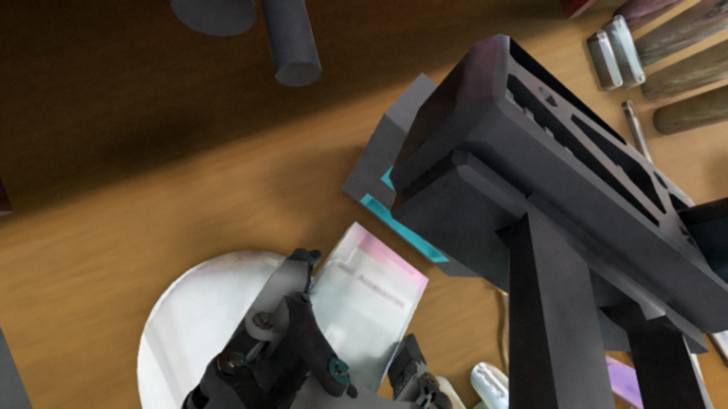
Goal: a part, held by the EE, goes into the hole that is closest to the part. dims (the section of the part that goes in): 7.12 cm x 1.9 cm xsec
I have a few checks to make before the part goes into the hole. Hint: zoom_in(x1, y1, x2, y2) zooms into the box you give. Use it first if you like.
zoom_in(290, 169, 530, 409)
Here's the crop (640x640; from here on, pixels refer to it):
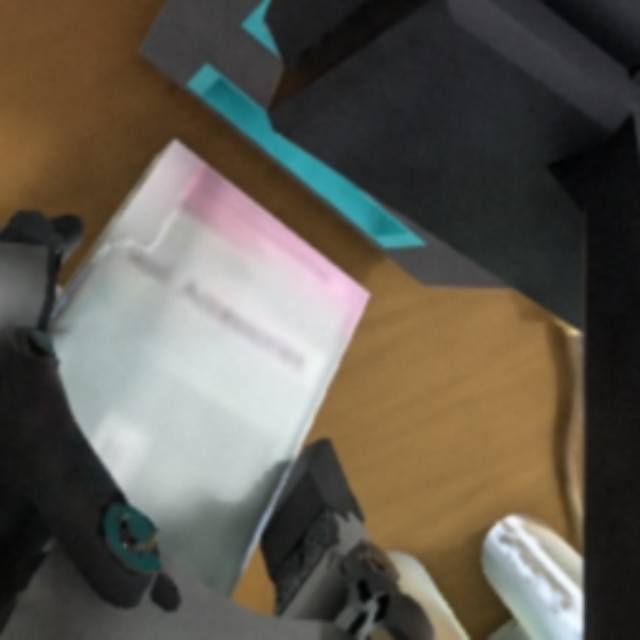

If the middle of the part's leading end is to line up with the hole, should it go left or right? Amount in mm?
0.0 mm

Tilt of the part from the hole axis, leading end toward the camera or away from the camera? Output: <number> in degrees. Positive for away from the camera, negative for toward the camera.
+6

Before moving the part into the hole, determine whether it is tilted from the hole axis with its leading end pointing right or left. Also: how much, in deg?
3° left

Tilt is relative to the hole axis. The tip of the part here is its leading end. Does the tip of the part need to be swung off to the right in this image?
Yes.

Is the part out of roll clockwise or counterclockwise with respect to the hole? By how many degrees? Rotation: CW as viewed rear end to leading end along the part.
1° clockwise
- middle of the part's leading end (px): (259, 222)
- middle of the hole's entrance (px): (301, 161)
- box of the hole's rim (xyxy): [201, 76, 409, 236]
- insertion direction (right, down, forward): [0.58, -0.73, 0.37]
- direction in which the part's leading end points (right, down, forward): [0.53, -0.71, 0.46]
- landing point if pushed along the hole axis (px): (300, 163)
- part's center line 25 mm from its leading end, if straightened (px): (211, 294)
